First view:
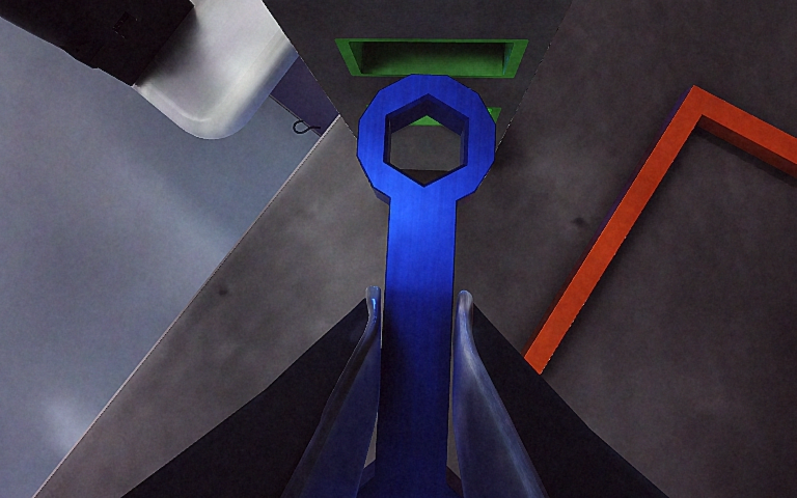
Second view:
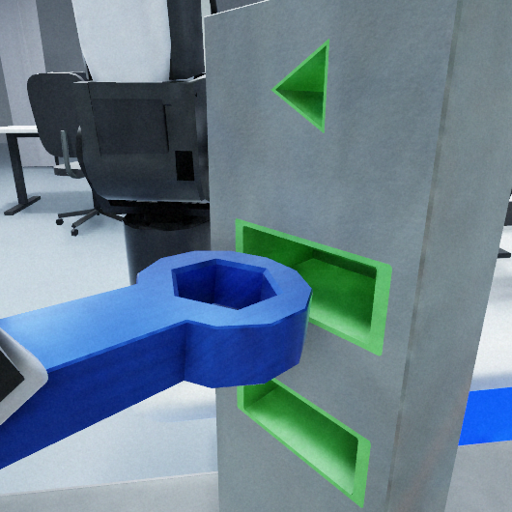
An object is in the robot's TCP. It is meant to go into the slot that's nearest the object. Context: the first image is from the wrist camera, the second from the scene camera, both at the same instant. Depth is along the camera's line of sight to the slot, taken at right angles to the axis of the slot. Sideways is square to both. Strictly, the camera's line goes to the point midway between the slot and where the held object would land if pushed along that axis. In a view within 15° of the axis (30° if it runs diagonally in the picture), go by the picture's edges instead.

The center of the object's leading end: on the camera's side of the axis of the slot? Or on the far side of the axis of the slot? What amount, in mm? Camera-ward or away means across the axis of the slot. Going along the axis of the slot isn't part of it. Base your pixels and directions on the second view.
0.2 mm to the far side

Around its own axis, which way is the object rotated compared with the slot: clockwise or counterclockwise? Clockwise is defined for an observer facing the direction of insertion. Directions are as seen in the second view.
clockwise

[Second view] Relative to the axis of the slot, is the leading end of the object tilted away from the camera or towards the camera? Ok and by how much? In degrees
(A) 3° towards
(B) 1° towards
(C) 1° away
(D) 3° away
D

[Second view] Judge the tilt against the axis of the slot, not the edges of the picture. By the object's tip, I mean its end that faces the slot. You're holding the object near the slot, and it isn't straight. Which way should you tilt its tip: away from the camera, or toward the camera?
toward

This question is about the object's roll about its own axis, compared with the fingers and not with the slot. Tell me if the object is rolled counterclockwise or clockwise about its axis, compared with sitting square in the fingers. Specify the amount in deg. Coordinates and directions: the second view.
0°

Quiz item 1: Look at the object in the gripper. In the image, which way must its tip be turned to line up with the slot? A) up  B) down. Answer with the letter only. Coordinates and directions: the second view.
A

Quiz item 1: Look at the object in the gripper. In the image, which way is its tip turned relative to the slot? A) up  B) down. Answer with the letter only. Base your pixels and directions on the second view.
B
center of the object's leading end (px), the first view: (428, 85)
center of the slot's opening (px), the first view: (430, 59)
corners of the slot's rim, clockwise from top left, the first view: (347, 41), (514, 42), (503, 75), (361, 74)
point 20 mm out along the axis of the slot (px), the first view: (425, 148)
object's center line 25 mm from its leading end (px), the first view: (423, 194)
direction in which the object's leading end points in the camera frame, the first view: [0.05, -0.99, 0.09]
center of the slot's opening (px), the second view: (298, 278)
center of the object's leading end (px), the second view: (279, 286)
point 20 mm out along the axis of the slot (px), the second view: (223, 310)
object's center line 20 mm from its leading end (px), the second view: (197, 316)
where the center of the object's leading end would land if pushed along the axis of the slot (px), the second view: (297, 278)
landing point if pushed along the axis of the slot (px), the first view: (429, 60)
